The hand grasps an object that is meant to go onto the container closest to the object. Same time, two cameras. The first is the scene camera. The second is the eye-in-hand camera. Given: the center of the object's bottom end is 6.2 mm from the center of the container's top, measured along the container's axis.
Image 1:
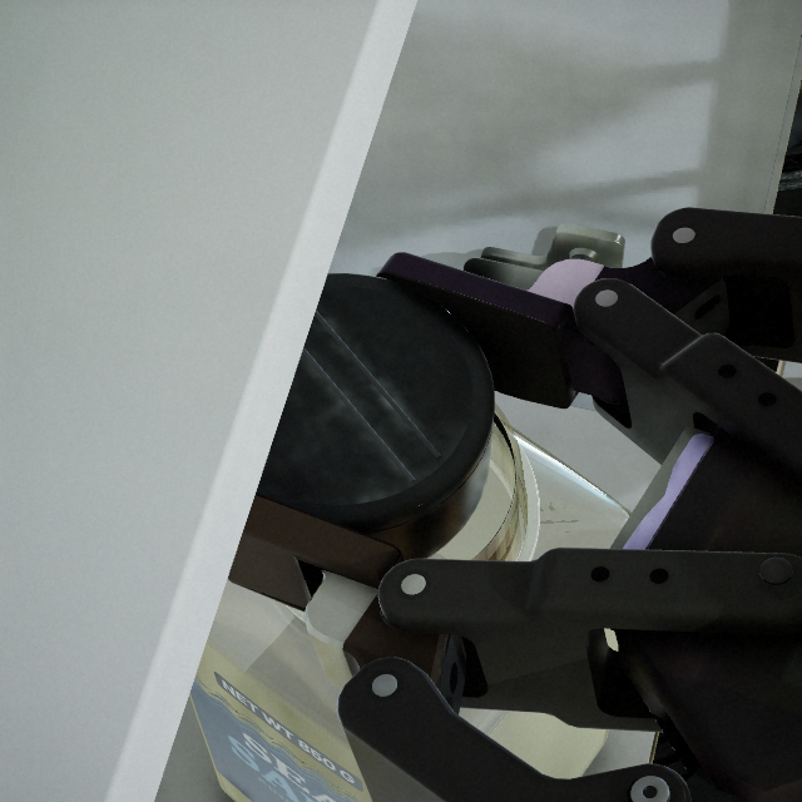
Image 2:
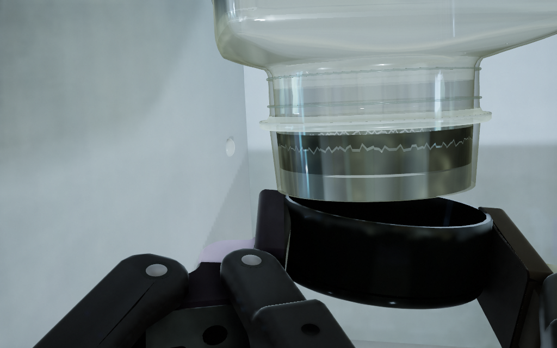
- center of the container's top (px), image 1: (390, 472)
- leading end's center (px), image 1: (338, 454)
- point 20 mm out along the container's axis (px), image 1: (386, 421)
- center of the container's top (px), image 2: (373, 185)
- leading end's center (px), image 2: (384, 203)
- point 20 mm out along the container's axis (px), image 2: (376, 262)
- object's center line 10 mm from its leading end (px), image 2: (380, 239)
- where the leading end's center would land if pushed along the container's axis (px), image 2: (384, 179)
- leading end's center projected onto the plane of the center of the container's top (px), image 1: (340, 469)

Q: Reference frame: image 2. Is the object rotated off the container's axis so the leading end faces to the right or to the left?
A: right

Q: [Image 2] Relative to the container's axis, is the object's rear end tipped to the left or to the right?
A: left

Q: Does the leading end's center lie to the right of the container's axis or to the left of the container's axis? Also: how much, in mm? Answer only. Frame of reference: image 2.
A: 2.7 mm right

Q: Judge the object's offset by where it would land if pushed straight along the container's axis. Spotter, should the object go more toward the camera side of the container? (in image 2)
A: Yes

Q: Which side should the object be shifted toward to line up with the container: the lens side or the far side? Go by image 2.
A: the lens side

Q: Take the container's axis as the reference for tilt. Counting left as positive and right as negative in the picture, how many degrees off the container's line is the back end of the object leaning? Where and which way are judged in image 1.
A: -3.7°

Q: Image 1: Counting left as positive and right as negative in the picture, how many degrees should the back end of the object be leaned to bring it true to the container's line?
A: 3.7°
